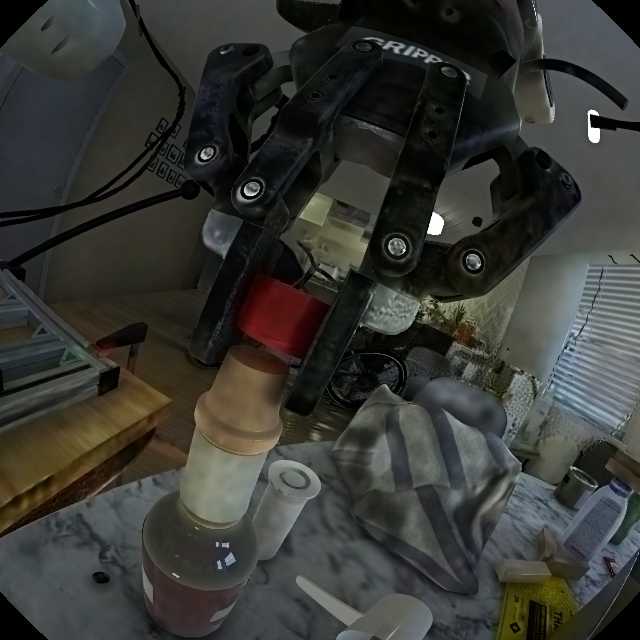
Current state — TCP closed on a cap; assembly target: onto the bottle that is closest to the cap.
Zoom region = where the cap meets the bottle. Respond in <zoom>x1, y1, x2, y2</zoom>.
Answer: <zoom>190, 220, 340, 370</zoom>
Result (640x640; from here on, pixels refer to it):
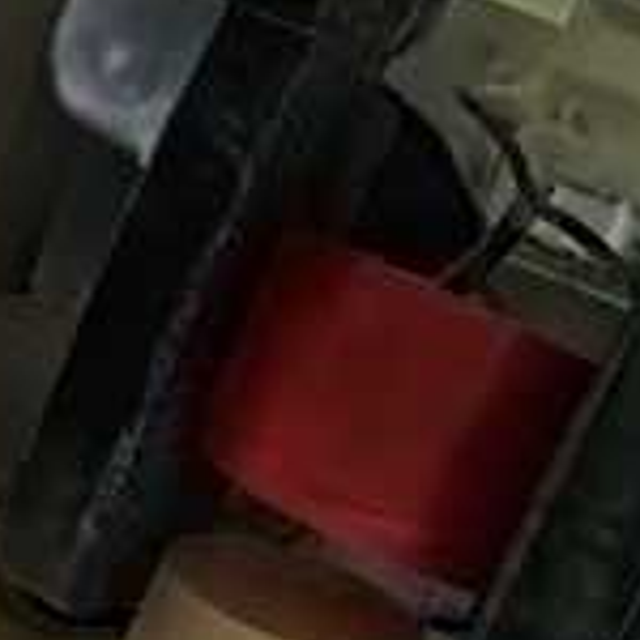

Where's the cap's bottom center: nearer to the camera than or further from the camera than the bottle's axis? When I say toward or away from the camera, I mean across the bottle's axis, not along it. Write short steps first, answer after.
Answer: Bottom at (364, 517), bottle at (297, 590)
Gap along the axis ≈ 5.3 mm
Pushed straight on, it lands at (337, 589)
Its miss has a component of 15.2 px further from the camera
Scale that way ≈ 4.92 px/mm
Offset = 15.2 / 4.92 = 3.1 mm
Final answer: Further

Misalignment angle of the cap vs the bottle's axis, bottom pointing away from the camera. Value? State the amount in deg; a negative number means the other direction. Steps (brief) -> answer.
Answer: Bottom at (364, 517)
10 mm back along its center line: (428, 377)
If it were straight, that would be at (418, 374)
The difference has a component of 2.0 px further from the camera
At about 2.11 px/mm, that's 2.0 / 2.11 = 0.9 mm
Its tail end leans asin(0.9 / 10) = 5° that way, so its bottom points nearer to the camera
Final answer: -5

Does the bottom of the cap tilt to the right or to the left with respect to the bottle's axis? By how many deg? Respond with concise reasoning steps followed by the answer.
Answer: Bottom at (364, 517)
10 mm back along its center line: (428, 377)
If it were straight, that would be at (418, 374)
The difference has a component of 10.4 px to the right
At about 15.58 px/mm, that's 10.4 / 15.58 = 0.7 mm
Its tail end leans asin(0.7 / 10) = 4° that way, so its bottom points to the left
Final answer: 4° left

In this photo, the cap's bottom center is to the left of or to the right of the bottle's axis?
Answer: Right
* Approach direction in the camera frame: [-0.37, 0.92, 0.13]
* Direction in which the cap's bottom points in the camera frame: [-0.42, 0.91, 0.03]
